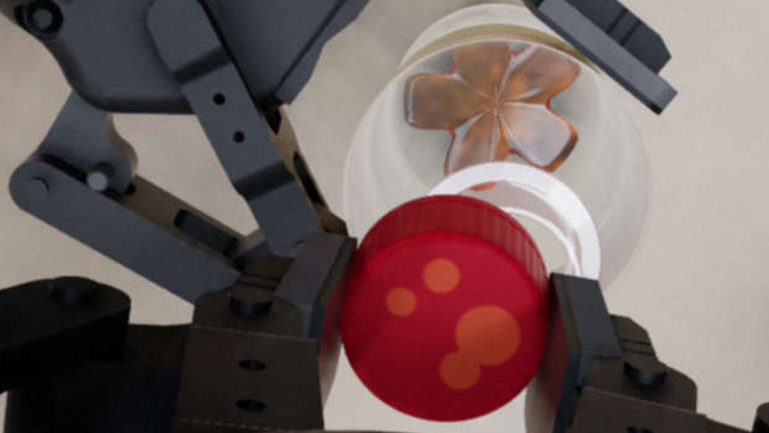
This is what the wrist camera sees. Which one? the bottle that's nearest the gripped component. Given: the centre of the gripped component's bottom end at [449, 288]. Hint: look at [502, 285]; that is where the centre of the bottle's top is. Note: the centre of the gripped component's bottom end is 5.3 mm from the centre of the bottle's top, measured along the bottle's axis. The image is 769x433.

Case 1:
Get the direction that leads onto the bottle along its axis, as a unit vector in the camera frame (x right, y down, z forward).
[0.04, -0.20, 0.98]
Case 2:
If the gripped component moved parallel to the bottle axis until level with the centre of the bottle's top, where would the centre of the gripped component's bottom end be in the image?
[450, 278]
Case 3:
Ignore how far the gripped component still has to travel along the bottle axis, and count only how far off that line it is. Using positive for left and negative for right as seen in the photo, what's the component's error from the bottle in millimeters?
+7.8 mm
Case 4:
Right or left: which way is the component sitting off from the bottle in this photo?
left
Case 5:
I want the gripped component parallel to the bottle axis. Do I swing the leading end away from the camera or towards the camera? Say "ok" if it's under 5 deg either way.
Away
